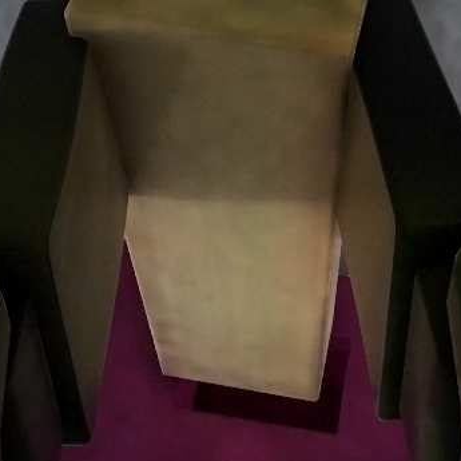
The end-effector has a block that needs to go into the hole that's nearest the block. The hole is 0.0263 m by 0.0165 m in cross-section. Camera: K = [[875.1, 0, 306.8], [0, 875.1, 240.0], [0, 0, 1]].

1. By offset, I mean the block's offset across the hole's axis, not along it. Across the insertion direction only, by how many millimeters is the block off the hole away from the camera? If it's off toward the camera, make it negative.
+3.1 mm
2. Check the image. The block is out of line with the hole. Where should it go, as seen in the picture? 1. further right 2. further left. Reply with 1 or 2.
1
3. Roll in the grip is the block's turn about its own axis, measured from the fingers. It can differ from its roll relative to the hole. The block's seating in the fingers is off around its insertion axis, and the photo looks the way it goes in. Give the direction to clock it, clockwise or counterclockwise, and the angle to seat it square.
counterclockwise, 15°
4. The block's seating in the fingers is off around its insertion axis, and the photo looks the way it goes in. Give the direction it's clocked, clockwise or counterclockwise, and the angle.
clockwise, 15°
